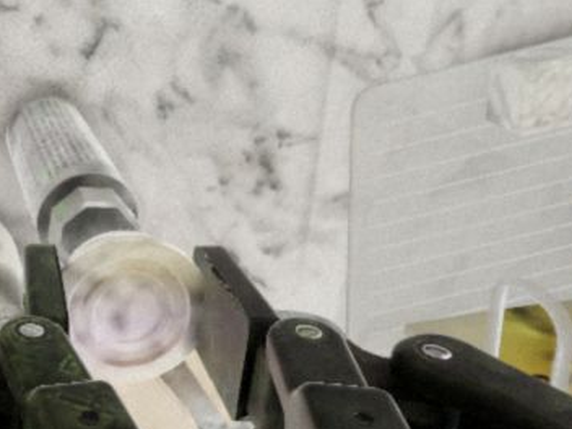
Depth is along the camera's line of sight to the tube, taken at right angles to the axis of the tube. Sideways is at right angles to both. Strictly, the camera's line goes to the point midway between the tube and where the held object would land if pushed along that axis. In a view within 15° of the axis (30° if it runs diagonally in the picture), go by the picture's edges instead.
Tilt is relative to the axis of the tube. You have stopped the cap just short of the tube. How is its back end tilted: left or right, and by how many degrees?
Left, 5°
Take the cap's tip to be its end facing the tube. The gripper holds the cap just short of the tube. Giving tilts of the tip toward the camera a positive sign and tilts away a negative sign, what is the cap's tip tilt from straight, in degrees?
-7°
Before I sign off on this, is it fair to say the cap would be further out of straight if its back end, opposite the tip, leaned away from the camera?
No
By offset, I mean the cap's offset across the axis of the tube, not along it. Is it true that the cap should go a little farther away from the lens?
Yes
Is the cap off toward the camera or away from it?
toward
